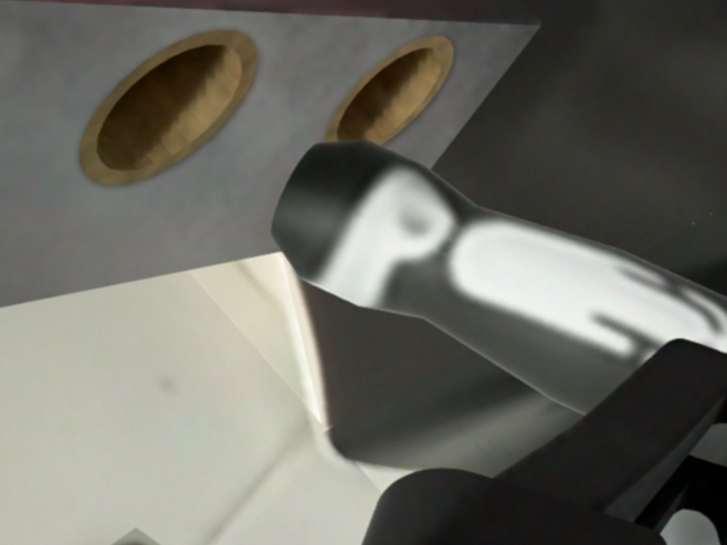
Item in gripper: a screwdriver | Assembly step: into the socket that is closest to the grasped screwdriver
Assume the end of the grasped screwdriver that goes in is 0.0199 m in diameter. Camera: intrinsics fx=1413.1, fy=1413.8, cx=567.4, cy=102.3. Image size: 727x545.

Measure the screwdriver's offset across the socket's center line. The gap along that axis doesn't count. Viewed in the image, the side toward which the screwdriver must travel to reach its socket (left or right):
Left
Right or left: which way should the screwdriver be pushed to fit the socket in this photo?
It should be pushed to the left.
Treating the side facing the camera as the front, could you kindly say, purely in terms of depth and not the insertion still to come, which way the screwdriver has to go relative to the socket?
Toward the front
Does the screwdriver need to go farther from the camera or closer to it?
Closer to the camera, by 5 mm.
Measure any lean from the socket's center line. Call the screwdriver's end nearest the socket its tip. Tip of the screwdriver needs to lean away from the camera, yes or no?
Yes
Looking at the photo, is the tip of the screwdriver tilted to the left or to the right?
To the left.
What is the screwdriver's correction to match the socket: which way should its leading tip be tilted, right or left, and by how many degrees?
Right, 22 degrees
